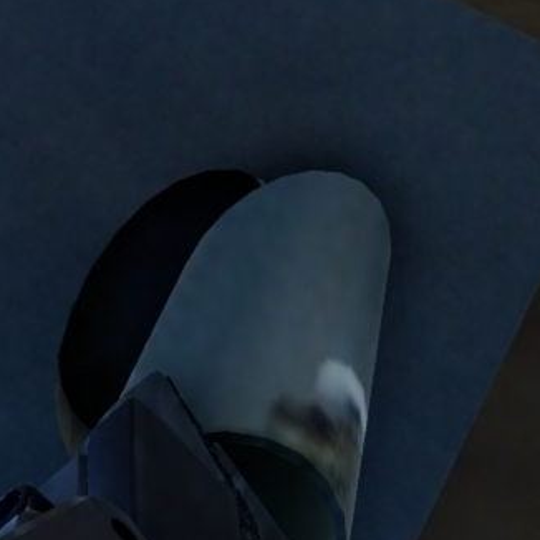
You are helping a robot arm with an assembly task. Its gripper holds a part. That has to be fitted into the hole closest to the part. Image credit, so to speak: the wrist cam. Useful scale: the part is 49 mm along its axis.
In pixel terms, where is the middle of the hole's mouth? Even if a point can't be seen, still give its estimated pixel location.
[176, 329]
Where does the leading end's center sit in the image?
[280, 283]
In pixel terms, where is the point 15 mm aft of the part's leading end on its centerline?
[255, 364]
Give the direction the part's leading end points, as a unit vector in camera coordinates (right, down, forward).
[0.26, -0.48, 0.84]
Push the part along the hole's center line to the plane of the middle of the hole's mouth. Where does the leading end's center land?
[270, 270]
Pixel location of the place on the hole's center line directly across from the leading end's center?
[181, 344]
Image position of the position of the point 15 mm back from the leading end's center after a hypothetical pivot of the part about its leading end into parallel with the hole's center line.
[294, 301]
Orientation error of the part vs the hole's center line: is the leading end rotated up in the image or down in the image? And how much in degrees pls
29° up
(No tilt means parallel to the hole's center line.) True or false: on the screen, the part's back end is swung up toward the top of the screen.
False
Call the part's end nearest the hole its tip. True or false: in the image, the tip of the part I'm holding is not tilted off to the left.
True
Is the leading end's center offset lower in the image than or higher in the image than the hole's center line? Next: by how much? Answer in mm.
7 mm higher
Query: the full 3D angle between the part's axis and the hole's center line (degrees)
34
